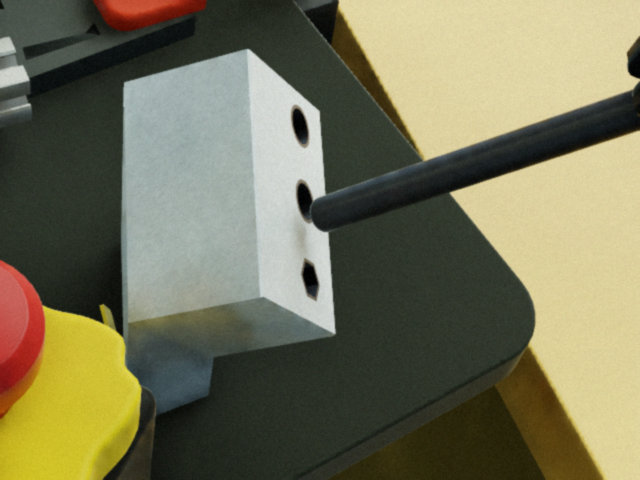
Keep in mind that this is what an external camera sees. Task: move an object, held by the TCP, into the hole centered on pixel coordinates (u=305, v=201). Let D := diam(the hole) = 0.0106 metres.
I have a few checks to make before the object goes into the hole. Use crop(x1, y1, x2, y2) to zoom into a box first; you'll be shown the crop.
crop(250, 140, 440, 330)
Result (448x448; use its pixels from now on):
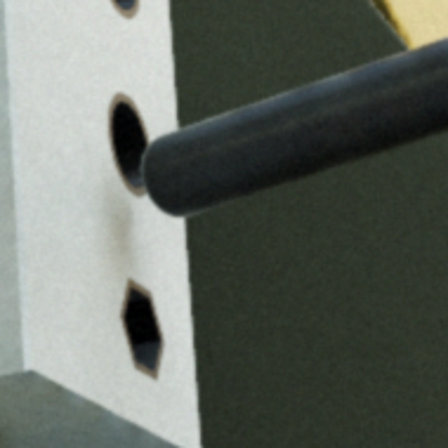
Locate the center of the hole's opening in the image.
(130, 144)
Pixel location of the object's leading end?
(155, 182)
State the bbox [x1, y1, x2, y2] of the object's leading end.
[132, 145, 176, 220]
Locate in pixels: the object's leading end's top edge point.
(143, 145)
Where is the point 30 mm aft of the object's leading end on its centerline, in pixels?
(375, 108)
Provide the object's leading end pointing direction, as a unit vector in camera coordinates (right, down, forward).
[-0.83, 0.27, 0.50]
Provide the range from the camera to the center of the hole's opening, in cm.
36.3 cm
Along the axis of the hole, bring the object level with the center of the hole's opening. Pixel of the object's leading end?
(117, 190)
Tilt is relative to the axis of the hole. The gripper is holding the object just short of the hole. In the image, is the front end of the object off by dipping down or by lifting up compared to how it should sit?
down
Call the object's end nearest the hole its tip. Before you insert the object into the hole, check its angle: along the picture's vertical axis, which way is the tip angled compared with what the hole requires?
Down
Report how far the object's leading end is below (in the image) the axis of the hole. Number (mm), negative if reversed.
5
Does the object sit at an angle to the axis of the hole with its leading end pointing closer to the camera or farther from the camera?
Farther
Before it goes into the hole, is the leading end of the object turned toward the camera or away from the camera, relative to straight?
away
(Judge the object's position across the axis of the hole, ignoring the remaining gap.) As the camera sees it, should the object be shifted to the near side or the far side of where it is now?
the far side
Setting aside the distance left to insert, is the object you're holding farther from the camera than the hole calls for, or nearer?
Nearer
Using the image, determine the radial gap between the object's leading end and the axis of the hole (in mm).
9 mm
